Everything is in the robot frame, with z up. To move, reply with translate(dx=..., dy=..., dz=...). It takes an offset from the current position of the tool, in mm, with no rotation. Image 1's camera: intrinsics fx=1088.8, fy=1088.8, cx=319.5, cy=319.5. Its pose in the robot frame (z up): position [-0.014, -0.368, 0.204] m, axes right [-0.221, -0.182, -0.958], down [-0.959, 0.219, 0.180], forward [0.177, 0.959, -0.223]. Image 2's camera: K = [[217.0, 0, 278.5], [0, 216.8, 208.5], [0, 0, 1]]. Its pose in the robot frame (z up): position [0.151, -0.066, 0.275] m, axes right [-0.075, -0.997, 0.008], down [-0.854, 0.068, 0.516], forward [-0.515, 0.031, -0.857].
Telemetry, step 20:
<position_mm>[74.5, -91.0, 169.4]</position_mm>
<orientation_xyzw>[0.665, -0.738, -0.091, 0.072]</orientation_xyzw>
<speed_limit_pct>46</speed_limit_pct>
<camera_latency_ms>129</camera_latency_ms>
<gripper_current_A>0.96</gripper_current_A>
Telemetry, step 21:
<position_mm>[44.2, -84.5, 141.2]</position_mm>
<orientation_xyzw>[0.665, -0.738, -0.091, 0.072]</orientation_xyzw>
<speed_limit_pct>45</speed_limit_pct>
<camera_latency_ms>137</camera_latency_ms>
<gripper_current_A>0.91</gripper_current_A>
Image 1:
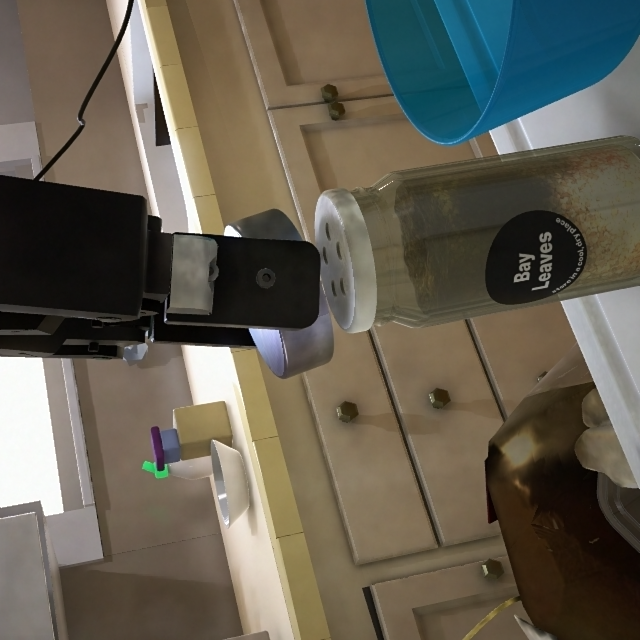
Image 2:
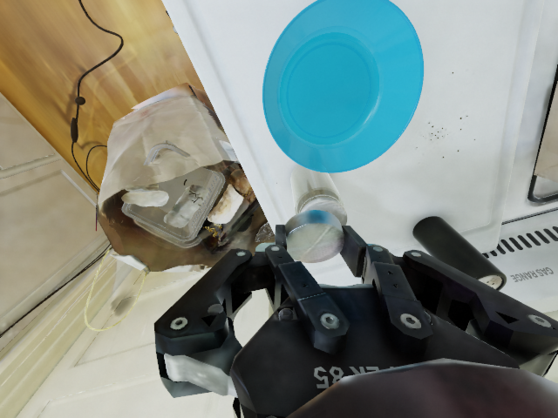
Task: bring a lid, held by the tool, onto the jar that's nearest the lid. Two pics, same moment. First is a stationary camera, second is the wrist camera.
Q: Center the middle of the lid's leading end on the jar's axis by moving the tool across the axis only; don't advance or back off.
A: translate(dx=2.3, dy=-10.3, dz=0.0)
